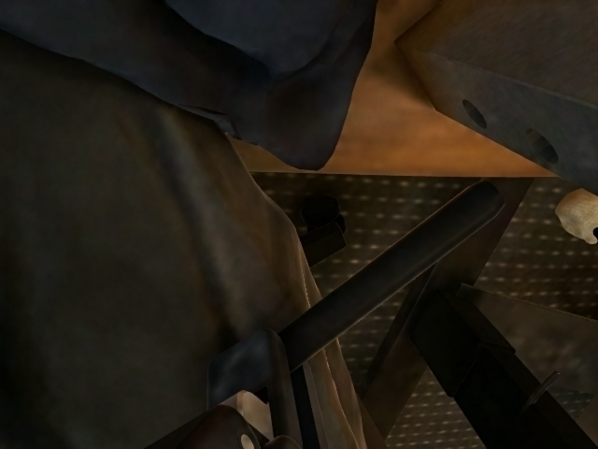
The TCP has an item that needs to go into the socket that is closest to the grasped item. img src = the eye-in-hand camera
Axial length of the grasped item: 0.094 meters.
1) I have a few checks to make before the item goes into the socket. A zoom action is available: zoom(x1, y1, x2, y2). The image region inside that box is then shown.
zoom(278, 30, 598, 350)
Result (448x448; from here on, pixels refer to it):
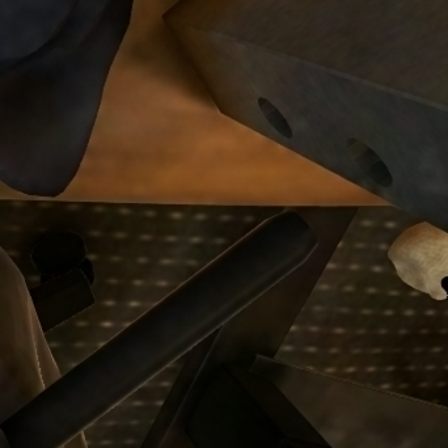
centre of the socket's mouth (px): (369, 162)
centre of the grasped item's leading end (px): (301, 227)
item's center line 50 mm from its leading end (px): (97, 383)
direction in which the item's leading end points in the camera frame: [0.79, -0.61, -0.04]
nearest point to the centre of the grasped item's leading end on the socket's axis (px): (291, 222)
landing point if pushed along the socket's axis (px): (382, 165)
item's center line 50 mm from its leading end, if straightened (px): (99, 382)
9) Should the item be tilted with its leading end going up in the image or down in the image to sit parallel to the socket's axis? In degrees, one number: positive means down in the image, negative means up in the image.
-0.1
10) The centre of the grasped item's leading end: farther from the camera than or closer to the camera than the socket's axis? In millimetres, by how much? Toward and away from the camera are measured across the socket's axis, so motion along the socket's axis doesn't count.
closer, 4.2 mm
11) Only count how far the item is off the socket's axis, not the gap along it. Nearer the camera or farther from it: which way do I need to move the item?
Farther from it.
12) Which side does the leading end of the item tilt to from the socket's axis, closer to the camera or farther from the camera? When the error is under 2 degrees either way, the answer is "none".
farther
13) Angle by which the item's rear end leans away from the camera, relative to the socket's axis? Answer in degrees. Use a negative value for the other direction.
-3.7
